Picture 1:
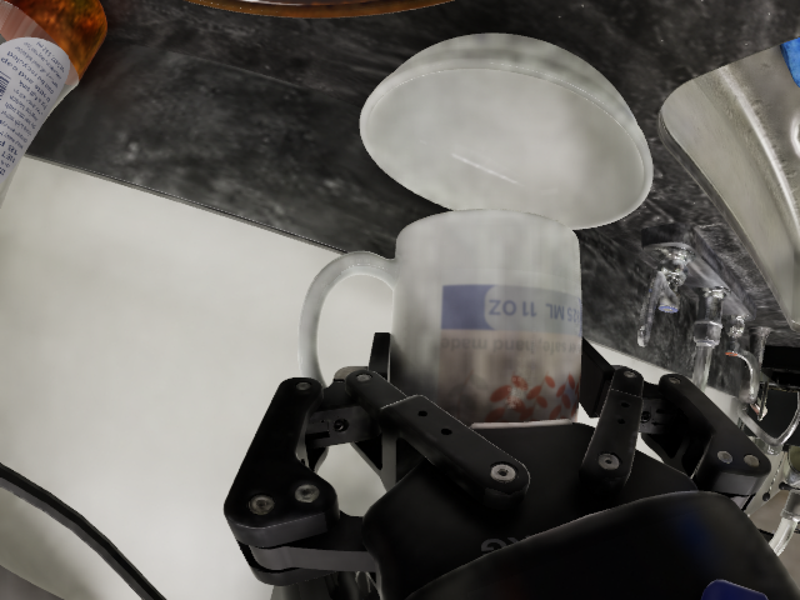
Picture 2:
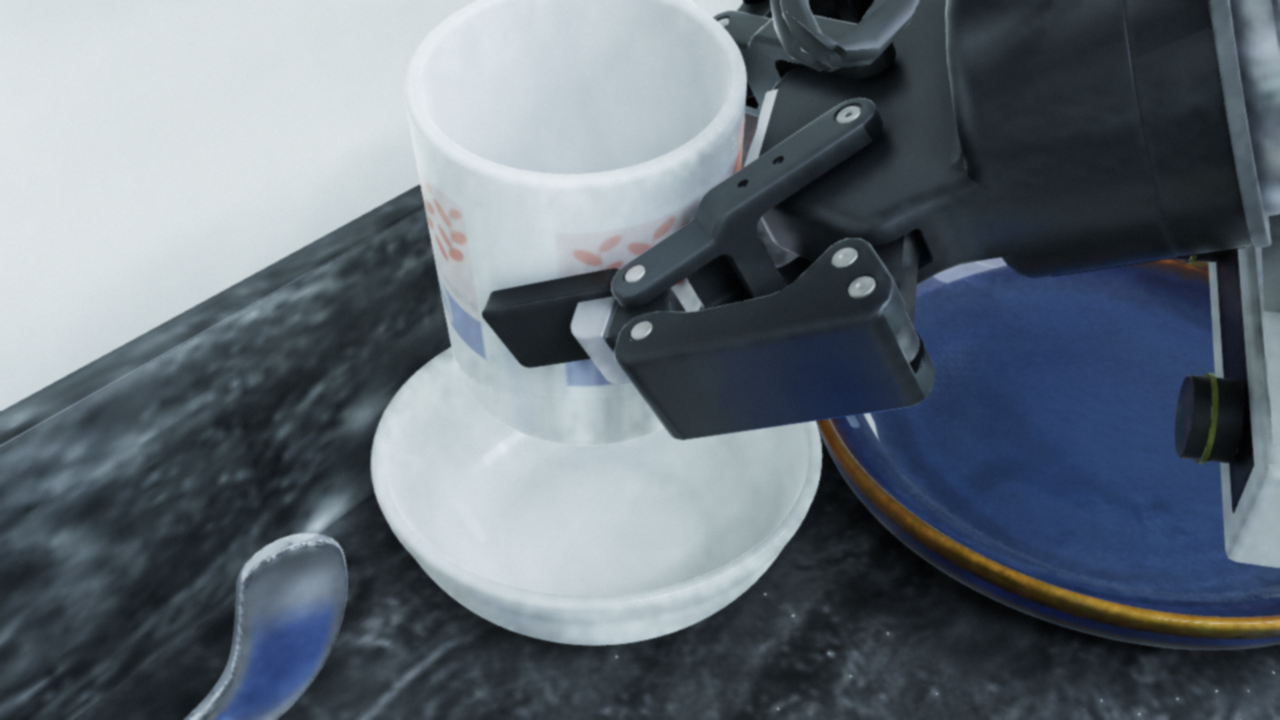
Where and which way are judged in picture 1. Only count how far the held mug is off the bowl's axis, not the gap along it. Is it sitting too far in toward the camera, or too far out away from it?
Too far out away from it
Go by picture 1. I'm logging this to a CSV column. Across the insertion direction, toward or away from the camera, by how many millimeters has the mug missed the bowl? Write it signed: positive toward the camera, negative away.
-1.1
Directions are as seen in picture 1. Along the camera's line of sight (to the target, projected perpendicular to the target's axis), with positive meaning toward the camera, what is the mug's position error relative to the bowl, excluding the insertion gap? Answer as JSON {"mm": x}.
{"mm": -1.1}
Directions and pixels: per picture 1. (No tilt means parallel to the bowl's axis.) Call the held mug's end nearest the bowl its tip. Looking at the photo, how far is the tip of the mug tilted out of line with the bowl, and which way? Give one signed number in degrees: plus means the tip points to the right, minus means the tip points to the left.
-12.4°
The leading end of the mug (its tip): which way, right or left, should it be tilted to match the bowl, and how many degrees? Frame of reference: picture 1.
Right, 12.4°
